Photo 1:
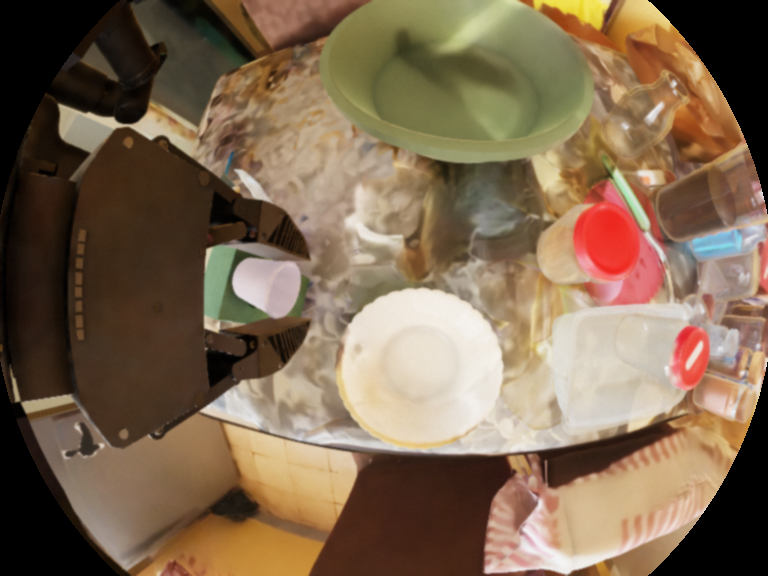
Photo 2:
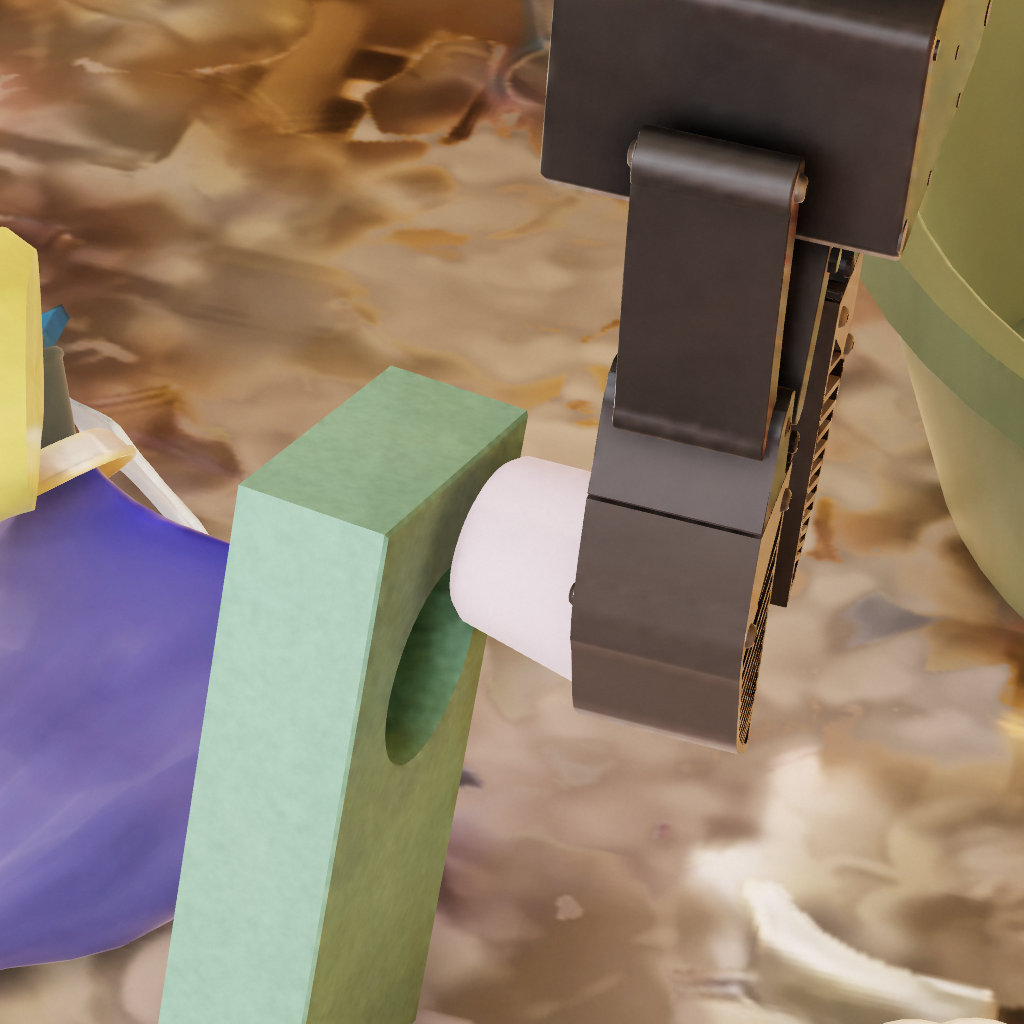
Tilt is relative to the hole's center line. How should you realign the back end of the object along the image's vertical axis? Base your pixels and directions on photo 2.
Tilt it up
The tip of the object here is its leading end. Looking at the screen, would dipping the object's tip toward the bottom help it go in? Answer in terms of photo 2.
Yes
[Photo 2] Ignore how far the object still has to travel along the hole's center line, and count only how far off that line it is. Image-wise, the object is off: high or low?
High
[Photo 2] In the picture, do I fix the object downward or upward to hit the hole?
Fix it downward in the picture.
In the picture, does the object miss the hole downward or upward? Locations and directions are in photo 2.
It misses upward in the picture.
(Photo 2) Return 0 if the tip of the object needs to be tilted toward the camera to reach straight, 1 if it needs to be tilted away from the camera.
0
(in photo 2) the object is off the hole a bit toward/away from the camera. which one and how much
toward, 10.8 mm
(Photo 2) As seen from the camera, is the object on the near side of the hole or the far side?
near
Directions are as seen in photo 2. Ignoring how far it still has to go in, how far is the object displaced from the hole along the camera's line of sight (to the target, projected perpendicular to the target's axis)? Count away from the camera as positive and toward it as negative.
-10.8 mm
